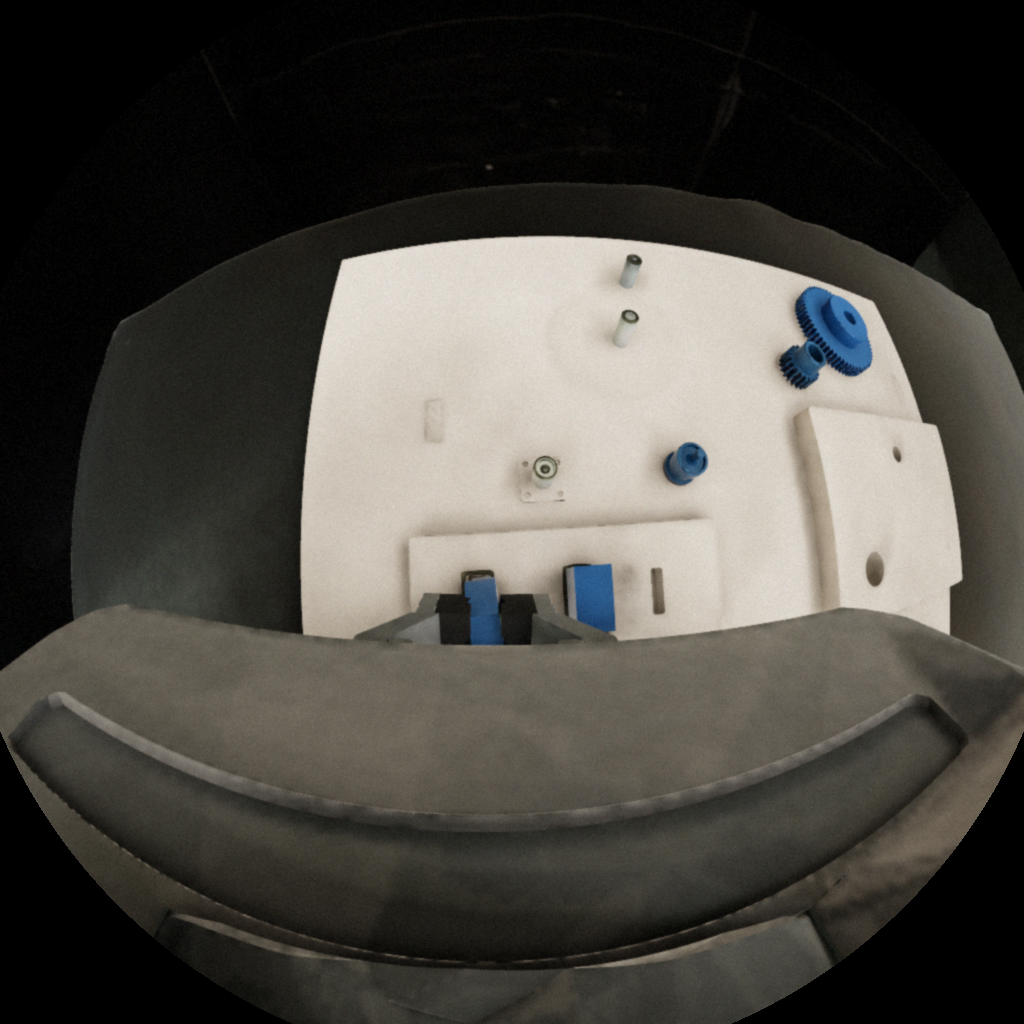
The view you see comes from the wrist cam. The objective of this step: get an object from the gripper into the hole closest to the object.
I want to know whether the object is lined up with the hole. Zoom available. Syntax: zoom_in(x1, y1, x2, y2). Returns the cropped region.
zoom_in(460, 540, 560, 640)
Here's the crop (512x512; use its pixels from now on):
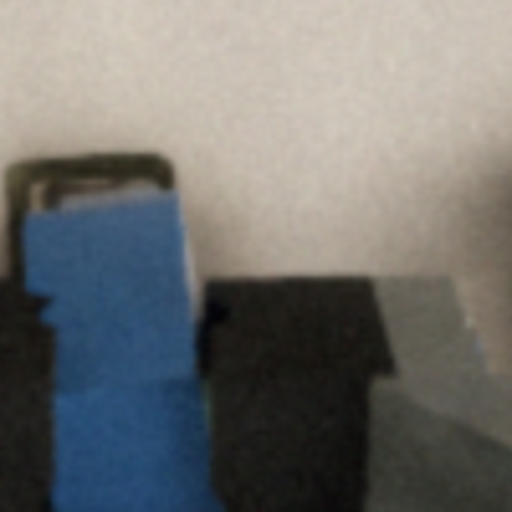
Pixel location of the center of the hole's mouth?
(96, 329)
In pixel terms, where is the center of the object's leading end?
(133, 323)
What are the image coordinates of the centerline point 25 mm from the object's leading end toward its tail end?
(130, 461)
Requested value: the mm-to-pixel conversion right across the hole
14.6
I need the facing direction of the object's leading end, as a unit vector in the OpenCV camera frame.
[-0.06, -0.07, 1.00]
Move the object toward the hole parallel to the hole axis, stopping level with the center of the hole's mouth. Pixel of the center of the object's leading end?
(137, 320)
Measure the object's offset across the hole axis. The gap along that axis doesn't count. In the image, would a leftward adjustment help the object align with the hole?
Yes
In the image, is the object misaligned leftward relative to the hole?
No
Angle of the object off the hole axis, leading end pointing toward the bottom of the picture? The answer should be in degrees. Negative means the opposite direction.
-14
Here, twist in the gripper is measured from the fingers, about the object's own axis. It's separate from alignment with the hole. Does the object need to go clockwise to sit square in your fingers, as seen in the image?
Yes
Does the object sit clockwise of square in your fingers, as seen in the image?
No
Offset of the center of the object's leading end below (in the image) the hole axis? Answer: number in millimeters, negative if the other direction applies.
-0.6
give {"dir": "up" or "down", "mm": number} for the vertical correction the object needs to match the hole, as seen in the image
{"dir": "down", "mm": 0.6}
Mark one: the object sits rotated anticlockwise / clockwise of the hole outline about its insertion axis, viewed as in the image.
anticlockwise
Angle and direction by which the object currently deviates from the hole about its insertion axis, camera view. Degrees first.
6° counterclockwise
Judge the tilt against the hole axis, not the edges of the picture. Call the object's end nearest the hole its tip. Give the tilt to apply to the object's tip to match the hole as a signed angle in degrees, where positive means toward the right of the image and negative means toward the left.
+4°
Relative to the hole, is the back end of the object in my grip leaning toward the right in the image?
Yes
